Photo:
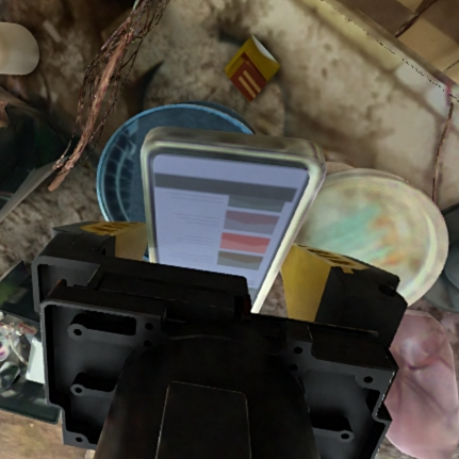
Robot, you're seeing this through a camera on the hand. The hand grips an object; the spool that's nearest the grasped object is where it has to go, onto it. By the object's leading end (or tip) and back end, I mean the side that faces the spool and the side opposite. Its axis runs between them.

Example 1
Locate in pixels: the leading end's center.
(214, 240)
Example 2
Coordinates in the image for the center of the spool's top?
(183, 194)
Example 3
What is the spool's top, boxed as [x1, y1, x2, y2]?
[100, 108, 270, 265]
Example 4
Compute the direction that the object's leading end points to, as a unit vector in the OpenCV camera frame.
[0.14, -0.72, 0.68]
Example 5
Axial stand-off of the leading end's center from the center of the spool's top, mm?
40.4 mm
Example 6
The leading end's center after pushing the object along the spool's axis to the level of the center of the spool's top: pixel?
(216, 211)
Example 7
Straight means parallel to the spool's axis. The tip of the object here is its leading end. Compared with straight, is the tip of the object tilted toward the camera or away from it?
The tip is tilted 26° toward the camera.
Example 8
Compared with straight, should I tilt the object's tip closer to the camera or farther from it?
Farther from the camera.
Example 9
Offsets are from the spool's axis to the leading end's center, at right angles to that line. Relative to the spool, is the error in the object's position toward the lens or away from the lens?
Away from the lens
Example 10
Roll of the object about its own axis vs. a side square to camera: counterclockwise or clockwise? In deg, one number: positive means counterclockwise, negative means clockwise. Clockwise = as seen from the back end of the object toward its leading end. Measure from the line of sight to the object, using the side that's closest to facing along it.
-2
